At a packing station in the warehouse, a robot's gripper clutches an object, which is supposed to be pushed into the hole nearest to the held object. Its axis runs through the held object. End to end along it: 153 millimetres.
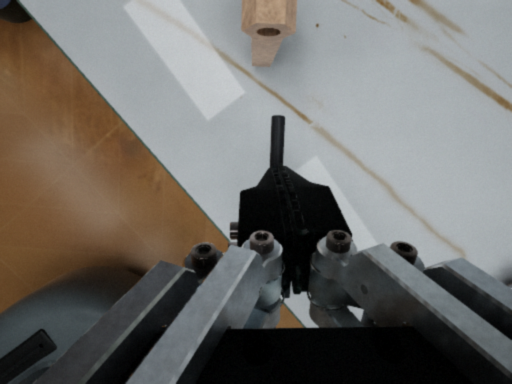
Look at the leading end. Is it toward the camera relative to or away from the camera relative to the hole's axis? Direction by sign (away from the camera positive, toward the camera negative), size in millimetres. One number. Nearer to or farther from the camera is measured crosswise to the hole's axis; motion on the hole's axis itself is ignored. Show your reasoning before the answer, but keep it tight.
Leading end at (278, 115), hole at (268, 32)
Gap along the axis ≈ 31.8 mm
Pushed straight in, it lands at (281, 33)
Its miss has a component of 1.2 px away from the camera
Scale that way ≈ 0.87 px/mm
Offset = 1.2 / 0.87 = 1.4 mm
=> 1.4
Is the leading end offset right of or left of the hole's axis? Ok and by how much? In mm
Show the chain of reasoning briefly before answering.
Leading end at (278, 115), hole at (268, 32)
Gap along the axis ≈ 31.8 mm
Pushed straight in, it lands at (281, 33)
Its miss has a component of 12.9 px right
Scale that way ≈ 2.53 px/mm
Offset = 12.9 / 2.53 = 5.1 mm
=> Right, 5.1 mm
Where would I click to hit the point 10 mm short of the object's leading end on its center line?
(277, 139)
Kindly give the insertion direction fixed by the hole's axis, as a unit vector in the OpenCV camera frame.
[0.03, -0.98, -0.17]
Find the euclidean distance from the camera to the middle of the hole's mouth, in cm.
13.6 cm
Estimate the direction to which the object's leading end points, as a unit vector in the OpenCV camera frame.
[0.03, -0.98, -0.19]
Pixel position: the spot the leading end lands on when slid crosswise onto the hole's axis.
(265, 114)
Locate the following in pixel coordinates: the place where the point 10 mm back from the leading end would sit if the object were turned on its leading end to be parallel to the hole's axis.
(277, 139)
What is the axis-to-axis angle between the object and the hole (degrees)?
1°
